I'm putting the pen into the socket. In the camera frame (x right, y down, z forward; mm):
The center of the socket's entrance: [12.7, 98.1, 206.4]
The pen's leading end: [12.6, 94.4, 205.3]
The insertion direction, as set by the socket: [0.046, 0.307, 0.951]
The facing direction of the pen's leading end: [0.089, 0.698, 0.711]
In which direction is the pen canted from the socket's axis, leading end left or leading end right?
right
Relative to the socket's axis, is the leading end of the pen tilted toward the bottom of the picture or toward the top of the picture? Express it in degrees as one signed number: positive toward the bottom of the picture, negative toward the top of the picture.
26
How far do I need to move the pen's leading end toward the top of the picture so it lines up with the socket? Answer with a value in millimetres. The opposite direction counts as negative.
-3
